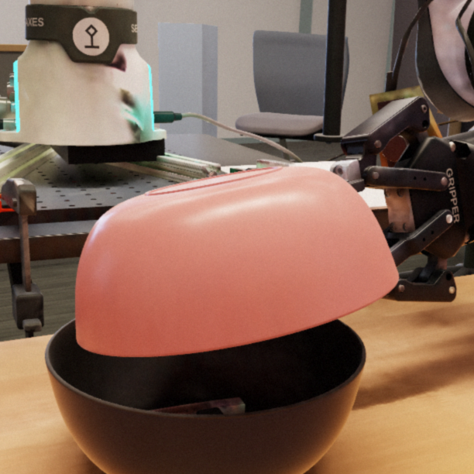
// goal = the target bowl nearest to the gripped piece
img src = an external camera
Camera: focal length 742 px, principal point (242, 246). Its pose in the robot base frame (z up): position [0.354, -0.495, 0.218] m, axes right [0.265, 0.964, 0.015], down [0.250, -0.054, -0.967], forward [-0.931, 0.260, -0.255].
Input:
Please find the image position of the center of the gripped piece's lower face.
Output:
(237, 302)

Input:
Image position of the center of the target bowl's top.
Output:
(207, 341)

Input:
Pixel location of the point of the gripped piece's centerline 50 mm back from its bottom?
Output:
(219, 209)

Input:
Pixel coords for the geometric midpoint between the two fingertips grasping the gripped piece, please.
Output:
(312, 237)

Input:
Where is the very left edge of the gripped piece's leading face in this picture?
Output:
(79, 332)

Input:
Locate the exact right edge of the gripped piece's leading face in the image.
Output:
(395, 271)

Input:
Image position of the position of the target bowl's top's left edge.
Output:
(47, 340)

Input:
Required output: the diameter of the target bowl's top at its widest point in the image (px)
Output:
321 px

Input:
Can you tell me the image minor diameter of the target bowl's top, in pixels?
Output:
125 px

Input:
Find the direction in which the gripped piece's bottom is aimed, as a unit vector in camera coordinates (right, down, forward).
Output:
[0.19, 0.97, 0.15]

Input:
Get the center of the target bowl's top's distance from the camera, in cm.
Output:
40.5 cm

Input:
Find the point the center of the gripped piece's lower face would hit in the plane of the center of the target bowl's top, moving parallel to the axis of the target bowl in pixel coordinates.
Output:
(236, 343)

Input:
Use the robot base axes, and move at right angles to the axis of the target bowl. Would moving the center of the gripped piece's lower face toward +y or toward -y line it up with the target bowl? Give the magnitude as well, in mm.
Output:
-y, 14.9 mm

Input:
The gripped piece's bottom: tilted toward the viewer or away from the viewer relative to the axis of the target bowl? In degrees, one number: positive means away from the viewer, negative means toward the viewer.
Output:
-7

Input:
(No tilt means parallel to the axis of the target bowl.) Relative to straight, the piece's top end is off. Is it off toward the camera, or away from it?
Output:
away

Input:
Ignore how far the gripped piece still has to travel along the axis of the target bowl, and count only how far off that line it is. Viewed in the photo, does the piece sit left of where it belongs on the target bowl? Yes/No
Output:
No

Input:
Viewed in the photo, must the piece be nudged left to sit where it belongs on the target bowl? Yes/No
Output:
Yes

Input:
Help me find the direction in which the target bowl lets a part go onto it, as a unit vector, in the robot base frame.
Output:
[0.00, 0.00, -1.00]

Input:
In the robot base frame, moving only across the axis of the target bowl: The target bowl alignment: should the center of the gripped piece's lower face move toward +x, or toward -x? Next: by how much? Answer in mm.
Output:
-x, 6.3 mm

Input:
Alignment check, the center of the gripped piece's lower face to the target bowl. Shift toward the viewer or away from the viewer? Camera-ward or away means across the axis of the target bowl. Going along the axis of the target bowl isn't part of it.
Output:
Away

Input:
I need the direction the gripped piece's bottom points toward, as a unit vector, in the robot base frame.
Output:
[0.16, 0.17, -0.97]
